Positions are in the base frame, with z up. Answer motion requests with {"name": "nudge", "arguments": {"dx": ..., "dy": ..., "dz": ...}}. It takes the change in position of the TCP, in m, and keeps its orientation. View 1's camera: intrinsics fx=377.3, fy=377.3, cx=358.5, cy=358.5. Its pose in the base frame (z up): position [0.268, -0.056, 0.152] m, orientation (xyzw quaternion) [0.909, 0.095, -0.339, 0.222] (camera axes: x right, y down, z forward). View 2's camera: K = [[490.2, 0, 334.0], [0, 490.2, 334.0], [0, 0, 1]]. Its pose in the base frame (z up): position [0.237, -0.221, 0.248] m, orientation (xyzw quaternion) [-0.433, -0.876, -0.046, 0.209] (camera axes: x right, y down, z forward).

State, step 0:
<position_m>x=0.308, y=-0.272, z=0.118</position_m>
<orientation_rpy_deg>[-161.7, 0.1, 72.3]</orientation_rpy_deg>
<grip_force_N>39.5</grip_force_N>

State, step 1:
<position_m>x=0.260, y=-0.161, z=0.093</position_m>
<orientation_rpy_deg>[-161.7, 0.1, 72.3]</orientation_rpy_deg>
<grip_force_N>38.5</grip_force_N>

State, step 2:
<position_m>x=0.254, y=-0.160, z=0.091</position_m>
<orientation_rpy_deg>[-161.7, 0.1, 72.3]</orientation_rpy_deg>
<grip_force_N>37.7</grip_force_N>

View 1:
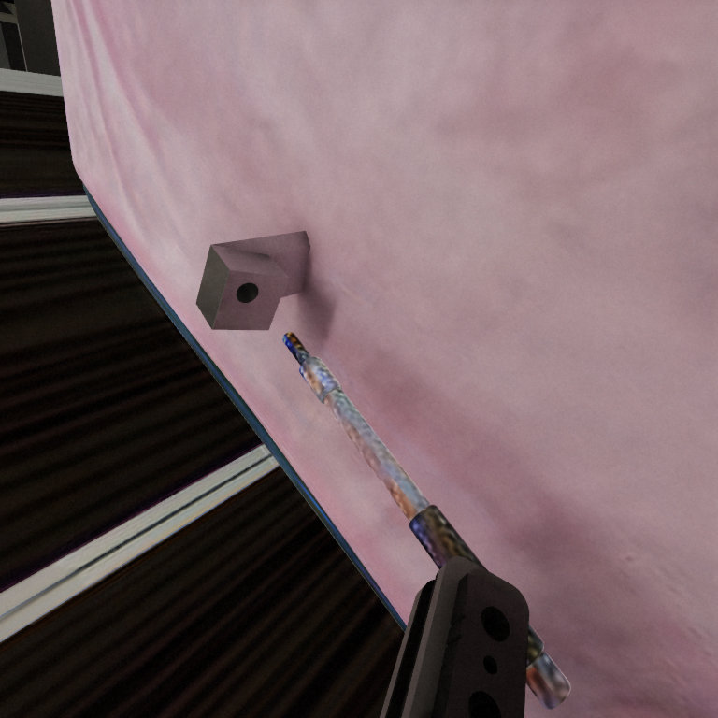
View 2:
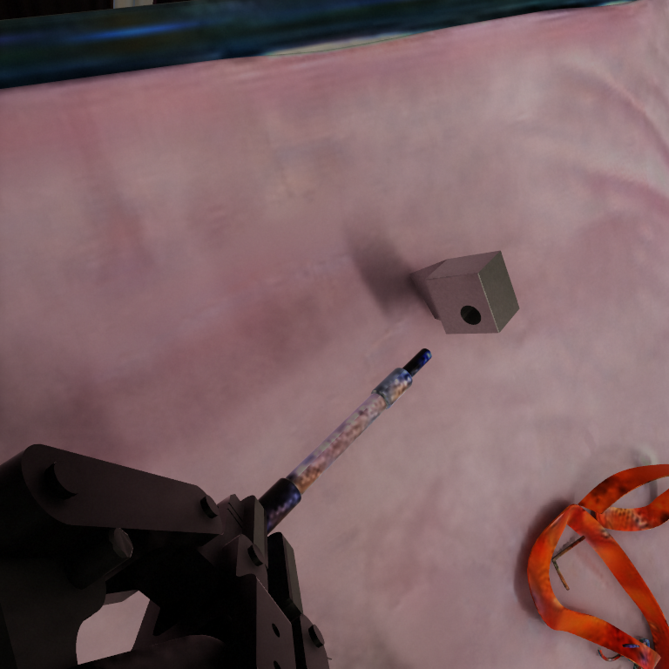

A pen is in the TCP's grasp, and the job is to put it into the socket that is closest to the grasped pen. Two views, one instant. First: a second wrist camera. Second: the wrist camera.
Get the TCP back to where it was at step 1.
{"name": "nudge", "arguments": {"dx": 0.006, "dy": -0.001, "dz": 0.002}}
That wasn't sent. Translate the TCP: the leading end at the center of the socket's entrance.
{"name": "nudge", "arguments": {"dx": -0.032, "dy": 0.011, "dz": -0.003}}
